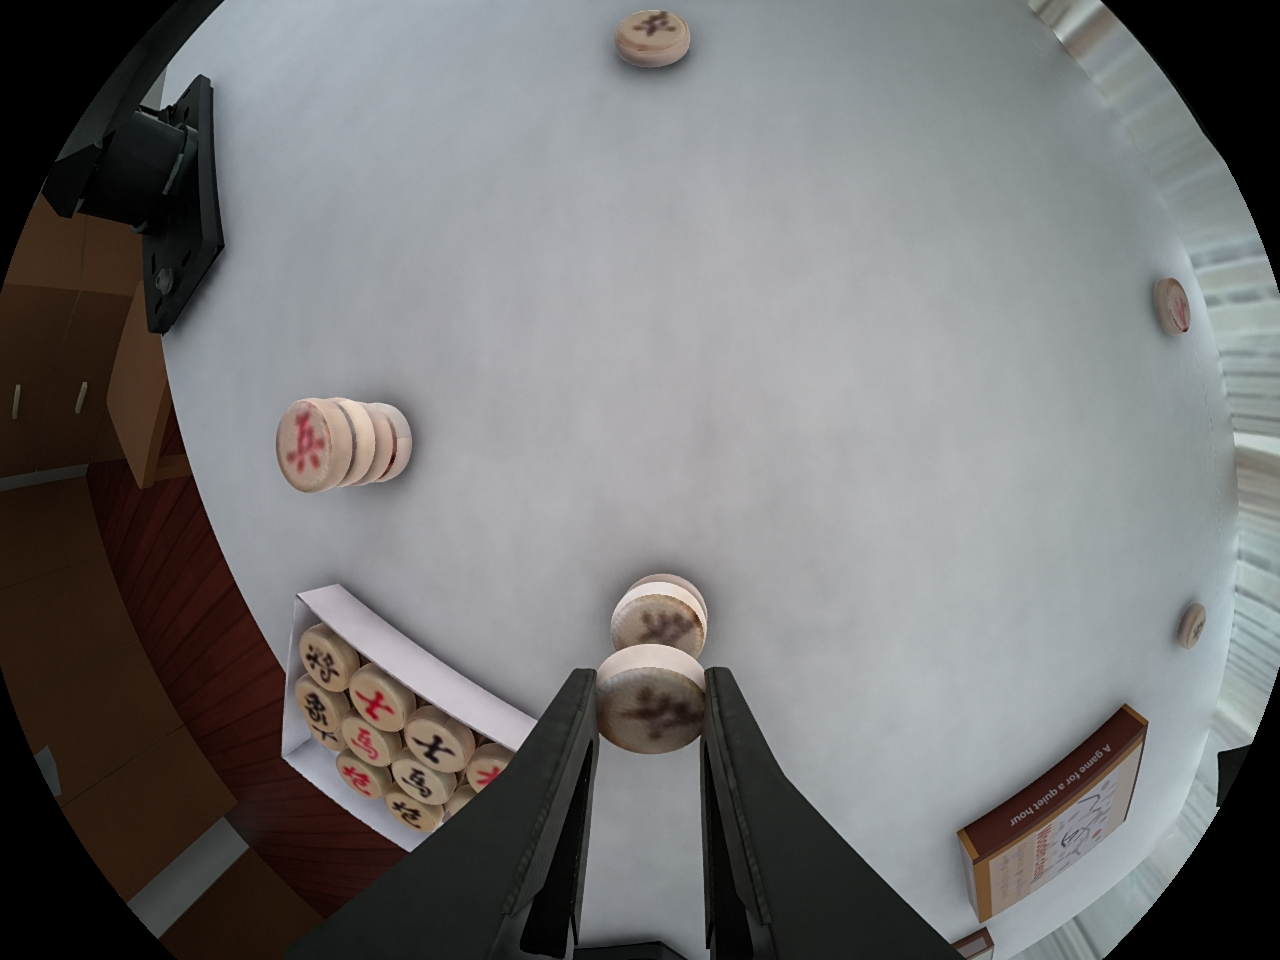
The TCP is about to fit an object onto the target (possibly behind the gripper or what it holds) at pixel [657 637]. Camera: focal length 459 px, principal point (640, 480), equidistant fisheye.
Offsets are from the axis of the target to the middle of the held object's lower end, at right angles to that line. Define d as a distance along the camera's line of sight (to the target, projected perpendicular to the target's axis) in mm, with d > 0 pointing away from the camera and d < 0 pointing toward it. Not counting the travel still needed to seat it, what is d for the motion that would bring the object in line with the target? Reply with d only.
-2
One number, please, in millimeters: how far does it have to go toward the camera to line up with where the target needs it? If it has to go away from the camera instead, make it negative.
+2 mm
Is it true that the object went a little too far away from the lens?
Yes
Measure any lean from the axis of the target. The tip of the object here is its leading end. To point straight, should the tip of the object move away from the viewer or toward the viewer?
away
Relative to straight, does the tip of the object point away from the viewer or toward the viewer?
toward
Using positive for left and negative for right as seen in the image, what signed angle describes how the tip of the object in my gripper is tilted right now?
4°
